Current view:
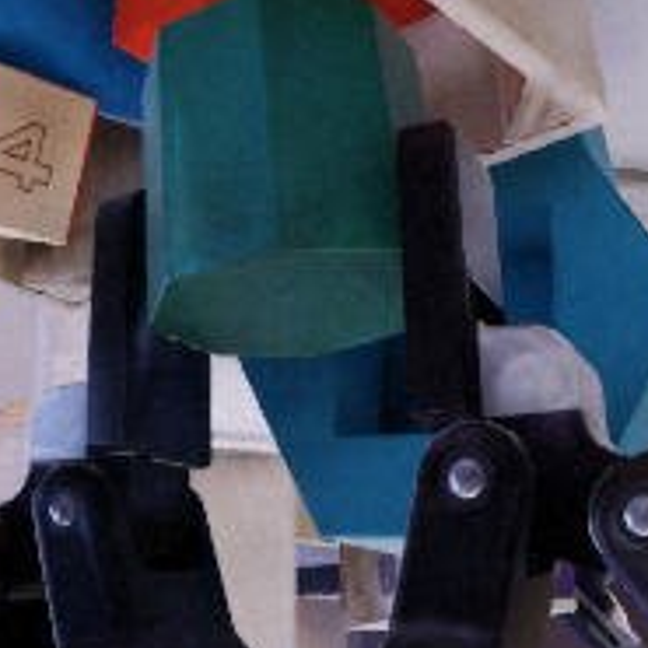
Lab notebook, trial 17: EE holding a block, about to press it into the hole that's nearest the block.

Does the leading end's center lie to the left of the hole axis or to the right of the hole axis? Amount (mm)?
Left, 0.1 mm
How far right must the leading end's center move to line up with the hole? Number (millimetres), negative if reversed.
0.1
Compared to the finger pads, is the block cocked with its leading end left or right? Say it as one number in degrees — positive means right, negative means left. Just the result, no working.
4
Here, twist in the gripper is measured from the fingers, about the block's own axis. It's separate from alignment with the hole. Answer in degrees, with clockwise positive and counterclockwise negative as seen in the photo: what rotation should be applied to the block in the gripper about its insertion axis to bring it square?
+6°
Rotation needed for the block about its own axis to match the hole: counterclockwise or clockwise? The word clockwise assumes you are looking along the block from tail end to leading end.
Clockwise
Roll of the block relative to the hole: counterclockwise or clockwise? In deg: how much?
Counterclockwise, 10°
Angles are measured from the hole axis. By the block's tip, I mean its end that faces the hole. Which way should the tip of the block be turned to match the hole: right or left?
Left
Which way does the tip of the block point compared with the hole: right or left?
Right
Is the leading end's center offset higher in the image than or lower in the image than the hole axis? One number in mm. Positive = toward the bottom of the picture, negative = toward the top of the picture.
-2.6
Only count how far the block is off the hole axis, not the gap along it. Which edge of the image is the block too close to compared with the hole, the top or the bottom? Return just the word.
top
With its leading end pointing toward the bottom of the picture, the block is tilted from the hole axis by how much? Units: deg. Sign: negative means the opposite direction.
-2
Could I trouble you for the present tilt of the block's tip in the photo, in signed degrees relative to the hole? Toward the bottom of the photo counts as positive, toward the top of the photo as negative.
-2°
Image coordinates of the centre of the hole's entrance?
(443, 321)
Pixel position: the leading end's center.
(350, 227)
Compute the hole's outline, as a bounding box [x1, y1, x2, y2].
[334, 201, 556, 437]
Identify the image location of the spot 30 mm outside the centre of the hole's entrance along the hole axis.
(382, 269)
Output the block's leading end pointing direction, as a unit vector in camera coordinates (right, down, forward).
[0.45, 0.43, 0.78]
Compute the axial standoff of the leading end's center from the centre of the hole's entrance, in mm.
42.6 mm
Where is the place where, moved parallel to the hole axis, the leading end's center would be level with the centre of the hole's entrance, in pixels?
(442, 308)
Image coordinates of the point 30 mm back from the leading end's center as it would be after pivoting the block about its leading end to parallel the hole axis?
(257, 143)
